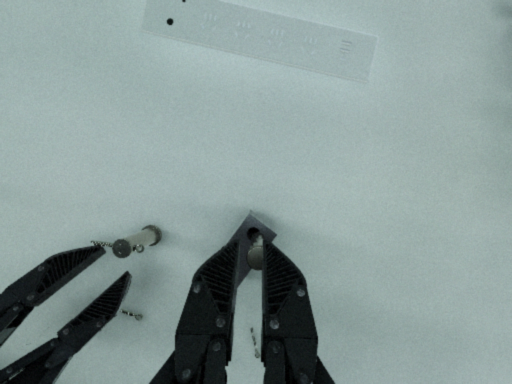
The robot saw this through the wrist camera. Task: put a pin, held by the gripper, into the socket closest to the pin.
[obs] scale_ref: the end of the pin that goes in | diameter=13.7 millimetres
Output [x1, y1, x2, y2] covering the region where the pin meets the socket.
[200, 200, 300, 300]
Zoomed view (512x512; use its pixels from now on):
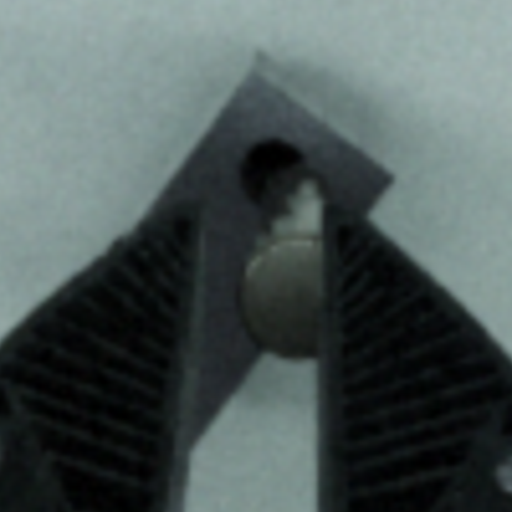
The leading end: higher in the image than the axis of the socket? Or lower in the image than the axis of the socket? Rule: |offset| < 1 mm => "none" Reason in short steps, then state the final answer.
Leading end at [297, 199], socket at [273, 174]
Gap along the axis ≈ 14.1 mm
Pushed straight in, it lands at [297, 184]
Its miss has a component of 9.8 px down in the image
Scale that way ≈ 4.82 px/mm
Offset = 9.8 / 4.82 = 2.0 mm
Answer: lower
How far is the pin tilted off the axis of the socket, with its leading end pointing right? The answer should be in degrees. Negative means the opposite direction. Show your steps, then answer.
Leading end at [297, 199]
50 mm back along its center line: [300, 272]
If it were straight, that would be at [299, 274]
The difference has a component of 0.4 px right
At about 6.59 px/mm, that's 0.4 / 6.59 = 0.1 mm
Its rear end leans asin(0.1 / 50) = 0° that way
Answer: 0
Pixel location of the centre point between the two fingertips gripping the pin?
[300, 271]
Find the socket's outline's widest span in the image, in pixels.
70
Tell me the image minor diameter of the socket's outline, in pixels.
69
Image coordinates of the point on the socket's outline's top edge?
[273, 139]
